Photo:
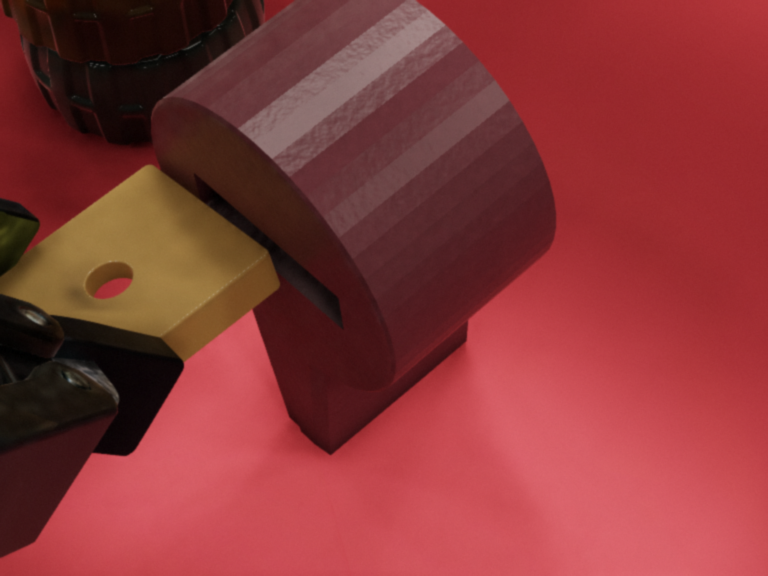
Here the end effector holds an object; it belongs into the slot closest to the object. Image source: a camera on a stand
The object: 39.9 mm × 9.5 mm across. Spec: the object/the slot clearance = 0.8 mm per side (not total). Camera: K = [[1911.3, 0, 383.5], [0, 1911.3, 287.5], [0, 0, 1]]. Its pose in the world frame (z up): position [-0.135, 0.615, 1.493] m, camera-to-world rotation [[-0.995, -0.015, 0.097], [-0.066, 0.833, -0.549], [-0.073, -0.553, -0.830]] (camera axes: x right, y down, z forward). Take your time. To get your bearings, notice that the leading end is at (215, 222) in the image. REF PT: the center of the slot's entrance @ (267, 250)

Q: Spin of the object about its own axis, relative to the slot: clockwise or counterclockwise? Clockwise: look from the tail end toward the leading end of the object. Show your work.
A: Across its leading end, its midline runs from (208, 205) to (221, 238)
Matched to the slot, that would run from (211, 207) to (218, 236)
So it's rolled about 12° counterclockwise
Answer: counterclockwise
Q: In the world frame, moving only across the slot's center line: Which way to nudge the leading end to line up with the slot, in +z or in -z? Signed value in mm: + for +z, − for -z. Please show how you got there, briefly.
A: Move down in the image ≈ 10.4 mm, along [-0.62, 0.58, -0.53]
Move away from the camera ≈ -10.4 mm, along [0.39, -0.36, -0.85]
z: 10.4 × -0.53 + -10.4 × -0.85 = 3.3 mm
Answer: 3.3
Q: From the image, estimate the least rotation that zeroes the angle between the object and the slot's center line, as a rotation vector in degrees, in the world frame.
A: [0, 0, 1]
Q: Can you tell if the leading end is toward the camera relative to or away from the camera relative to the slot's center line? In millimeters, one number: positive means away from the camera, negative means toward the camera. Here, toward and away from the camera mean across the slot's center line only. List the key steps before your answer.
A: Leading end at (215, 222), slot at (267, 250)
Gap along the axis ≈ 1.6 mm
Pushed straight in, it lands at (221, 217)
Its miss has a component of 16.1 px away from the camera
Scale that way ≈ 1.55 px/mm
Offset = 16.1 / 1.55 = 10.4 mm
Answer: 10.4
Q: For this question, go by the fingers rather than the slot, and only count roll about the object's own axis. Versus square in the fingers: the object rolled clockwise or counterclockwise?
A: counterclockwise
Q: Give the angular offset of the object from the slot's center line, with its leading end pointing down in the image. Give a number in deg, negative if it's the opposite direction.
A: 1
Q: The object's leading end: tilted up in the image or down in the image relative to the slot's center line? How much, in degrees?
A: down, 1°
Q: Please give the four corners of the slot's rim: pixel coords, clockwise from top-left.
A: (193, 171), (338, 297), (343, 330), (201, 206)
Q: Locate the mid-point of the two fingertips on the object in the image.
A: (73, 325)
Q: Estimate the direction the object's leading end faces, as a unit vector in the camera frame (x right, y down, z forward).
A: [0.74, -0.59, 0.33]
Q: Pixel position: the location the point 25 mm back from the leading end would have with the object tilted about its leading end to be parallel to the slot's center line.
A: (115, 299)
